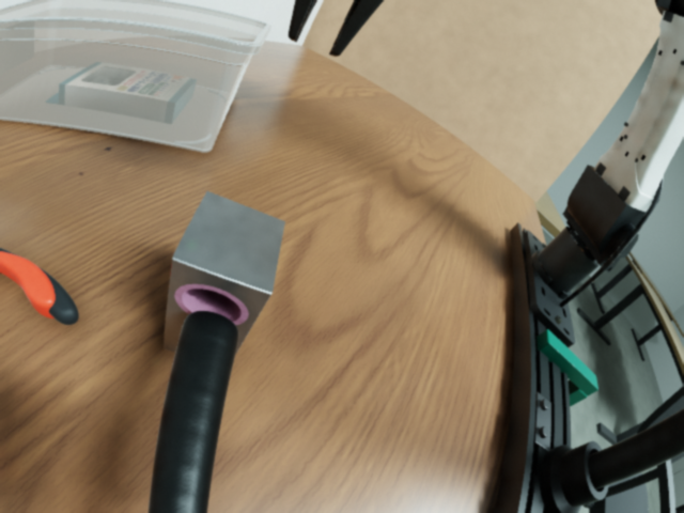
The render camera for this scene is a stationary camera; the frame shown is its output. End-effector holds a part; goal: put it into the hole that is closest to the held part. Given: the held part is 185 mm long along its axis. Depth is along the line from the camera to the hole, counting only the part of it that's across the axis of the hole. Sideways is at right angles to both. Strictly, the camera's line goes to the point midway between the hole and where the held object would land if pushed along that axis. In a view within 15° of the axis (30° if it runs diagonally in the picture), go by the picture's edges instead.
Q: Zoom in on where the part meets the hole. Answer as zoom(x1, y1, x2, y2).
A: zoom(40, 163, 390, 513)
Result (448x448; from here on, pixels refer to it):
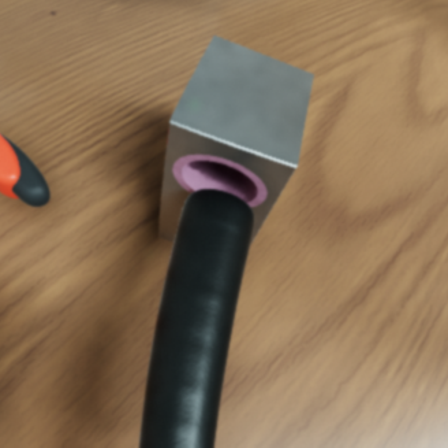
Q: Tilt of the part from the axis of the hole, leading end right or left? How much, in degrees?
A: 0.4° right
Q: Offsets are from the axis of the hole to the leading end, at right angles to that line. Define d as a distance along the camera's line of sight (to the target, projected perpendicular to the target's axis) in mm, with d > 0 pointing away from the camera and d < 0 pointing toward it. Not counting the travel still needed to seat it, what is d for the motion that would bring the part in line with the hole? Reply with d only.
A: -3
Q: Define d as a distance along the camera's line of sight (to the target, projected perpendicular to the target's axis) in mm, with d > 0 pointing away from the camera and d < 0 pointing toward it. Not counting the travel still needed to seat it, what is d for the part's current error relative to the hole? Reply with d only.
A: 3
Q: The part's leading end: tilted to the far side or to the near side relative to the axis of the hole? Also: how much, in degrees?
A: 0.9° to the far side
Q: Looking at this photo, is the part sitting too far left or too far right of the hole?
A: It's sitting too far right.
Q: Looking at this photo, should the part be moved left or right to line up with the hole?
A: It should be moved left.
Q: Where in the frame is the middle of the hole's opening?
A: (219, 183)
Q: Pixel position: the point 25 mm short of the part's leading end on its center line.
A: (201, 287)
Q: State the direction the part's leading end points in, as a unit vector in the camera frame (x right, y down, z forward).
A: [-0.02, -0.69, 0.72]
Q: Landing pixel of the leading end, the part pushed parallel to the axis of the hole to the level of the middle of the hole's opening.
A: (225, 191)
